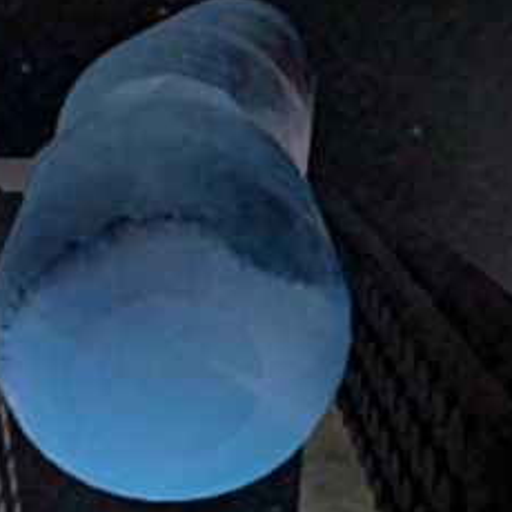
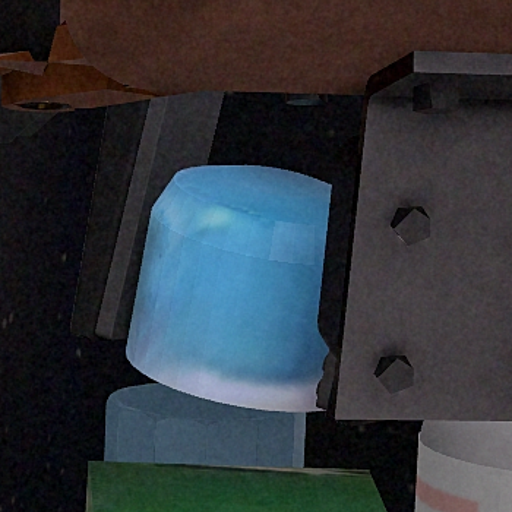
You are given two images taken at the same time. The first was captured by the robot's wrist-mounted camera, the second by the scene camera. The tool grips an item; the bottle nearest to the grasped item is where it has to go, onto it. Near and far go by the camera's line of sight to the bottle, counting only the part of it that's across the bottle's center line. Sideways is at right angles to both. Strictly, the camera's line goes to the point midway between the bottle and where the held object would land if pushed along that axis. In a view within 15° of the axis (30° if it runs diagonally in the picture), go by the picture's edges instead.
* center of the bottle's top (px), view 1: [131, 228]
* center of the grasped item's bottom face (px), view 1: [169, 247]
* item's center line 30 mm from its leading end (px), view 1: [167, 369]
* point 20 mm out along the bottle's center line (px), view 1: [93, 286]
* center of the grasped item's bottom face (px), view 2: [241, 370]
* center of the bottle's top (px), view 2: [206, 400]
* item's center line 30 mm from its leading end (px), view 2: [274, 195]
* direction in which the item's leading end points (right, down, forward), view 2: [-0.16, 0.94, 0.29]
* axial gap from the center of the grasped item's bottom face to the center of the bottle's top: 5.8 mm
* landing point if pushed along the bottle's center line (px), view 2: [240, 405]
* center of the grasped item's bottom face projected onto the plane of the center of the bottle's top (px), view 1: [177, 232]
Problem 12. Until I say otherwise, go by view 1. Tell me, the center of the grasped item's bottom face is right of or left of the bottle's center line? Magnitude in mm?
right, 5.6 mm
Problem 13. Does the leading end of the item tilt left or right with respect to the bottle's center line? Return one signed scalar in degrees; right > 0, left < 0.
-10
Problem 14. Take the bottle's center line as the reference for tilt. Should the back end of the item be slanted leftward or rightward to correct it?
It should be slanted leftward.
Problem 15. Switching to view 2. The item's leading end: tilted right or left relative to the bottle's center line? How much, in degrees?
left, 8 deg
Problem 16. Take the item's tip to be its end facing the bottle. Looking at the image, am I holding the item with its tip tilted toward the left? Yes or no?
Yes
